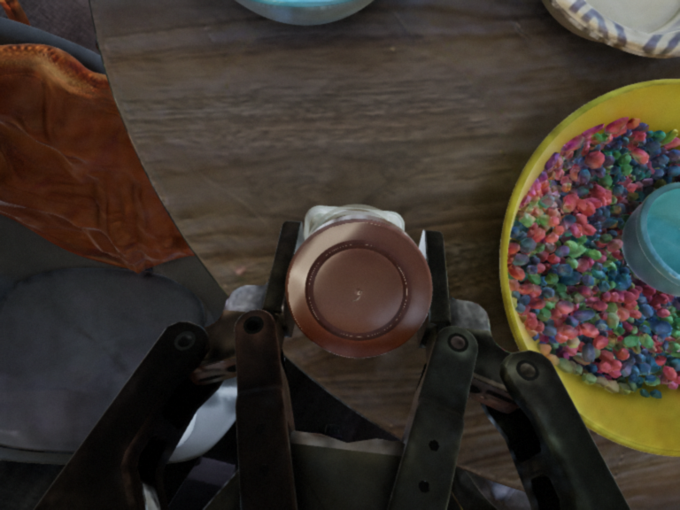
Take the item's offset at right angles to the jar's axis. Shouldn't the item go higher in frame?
Yes

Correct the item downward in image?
No

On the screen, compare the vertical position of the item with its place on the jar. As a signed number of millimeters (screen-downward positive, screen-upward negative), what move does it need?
-8 mm

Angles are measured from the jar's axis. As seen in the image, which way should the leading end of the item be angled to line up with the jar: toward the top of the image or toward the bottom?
bottom

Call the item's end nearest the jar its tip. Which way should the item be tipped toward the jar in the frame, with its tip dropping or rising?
dropping

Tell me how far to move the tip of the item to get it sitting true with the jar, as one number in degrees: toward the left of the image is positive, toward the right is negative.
6°
